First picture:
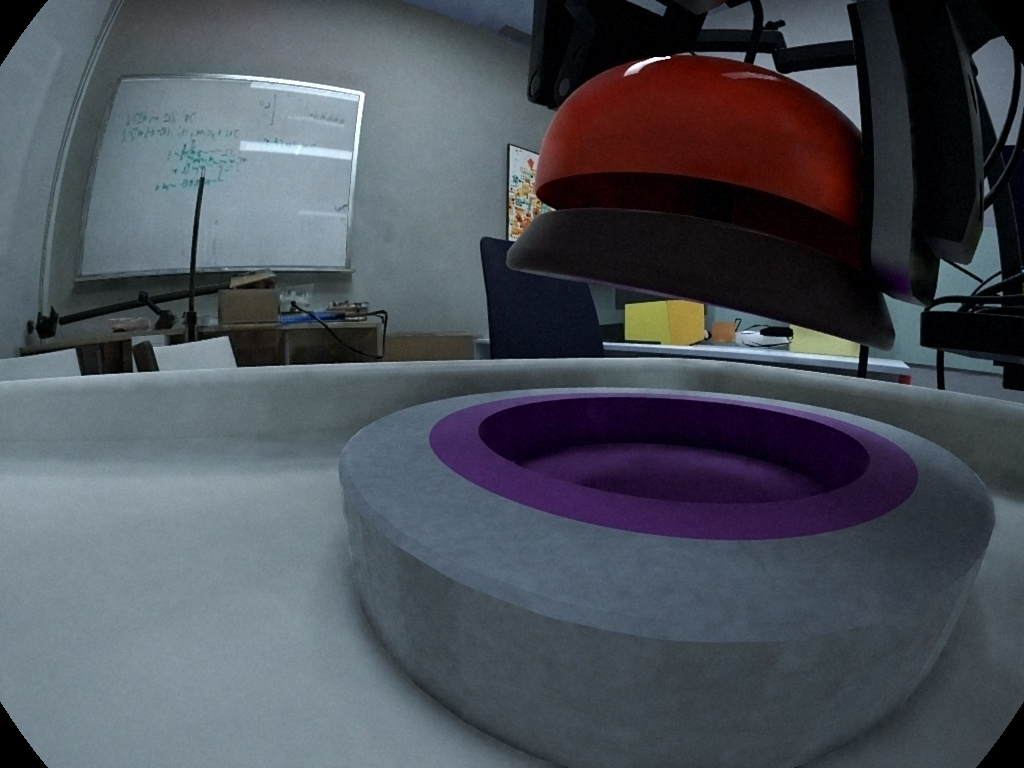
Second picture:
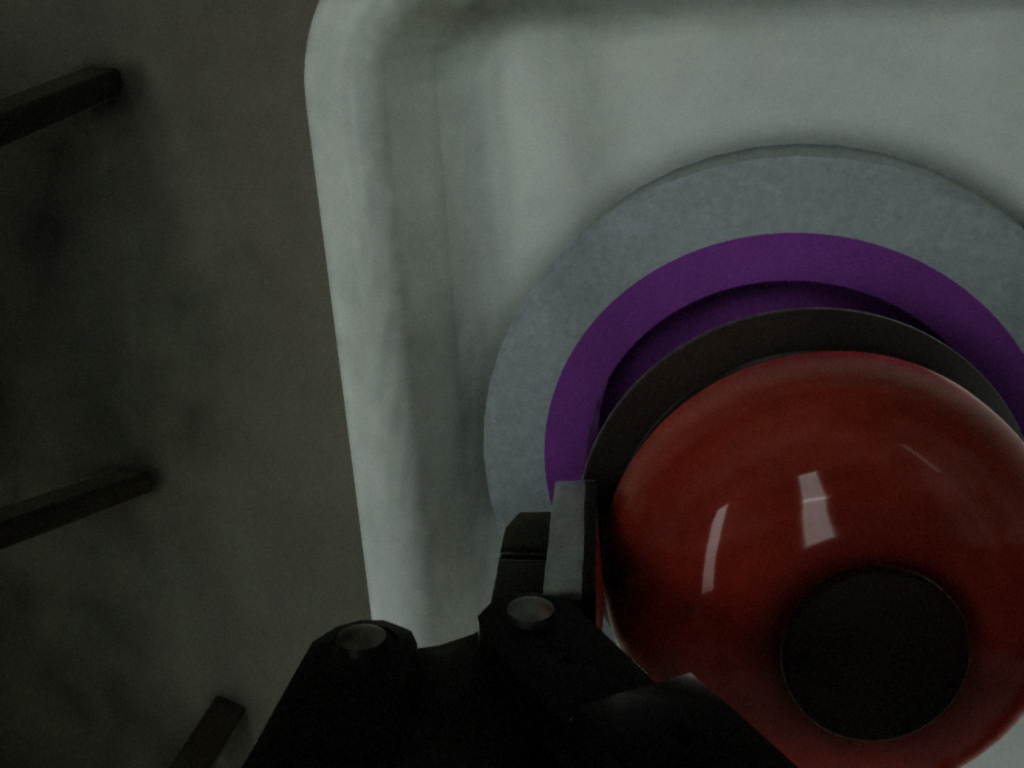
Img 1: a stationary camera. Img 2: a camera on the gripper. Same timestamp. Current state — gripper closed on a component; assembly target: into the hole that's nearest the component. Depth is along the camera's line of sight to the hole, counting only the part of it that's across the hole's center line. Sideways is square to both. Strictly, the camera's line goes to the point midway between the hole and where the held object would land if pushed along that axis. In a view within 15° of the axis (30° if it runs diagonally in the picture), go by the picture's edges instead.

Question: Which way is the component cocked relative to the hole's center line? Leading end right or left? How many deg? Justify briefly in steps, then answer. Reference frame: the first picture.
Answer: Leading end at (697, 305)
30 mm back along its center line: (717, 150)
If it were straight, that would be at (689, 152)
The difference has a component of 27.8 px right
At about 5.15 px/mm, that's 27.8 / 5.15 = 5.4 mm
Its rear end leans asin(5.4 / 30) = 10° that way, so its leading end points left
=> Left, 10 deg

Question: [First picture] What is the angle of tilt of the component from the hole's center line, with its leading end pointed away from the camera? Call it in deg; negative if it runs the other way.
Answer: 5

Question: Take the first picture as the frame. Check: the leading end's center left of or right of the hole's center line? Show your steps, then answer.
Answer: Leading end at (697, 305), hole at (673, 427)
Gap along the axis ≈ 22.7 mm
Pushed straight in, it lands at (691, 428)
Its miss has a component of 17.8 px right
Scale that way ≈ 5.21 px/mm
Offset = 17.8 / 5.21 = 3.4 mm
=> Right
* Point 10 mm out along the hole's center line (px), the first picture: (677, 373)
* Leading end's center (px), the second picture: (797, 519)
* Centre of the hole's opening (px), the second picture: (783, 475)
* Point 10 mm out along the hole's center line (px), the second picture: (782, 498)
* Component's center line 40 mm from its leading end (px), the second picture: (860, 647)
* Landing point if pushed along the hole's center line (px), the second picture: (797, 463)
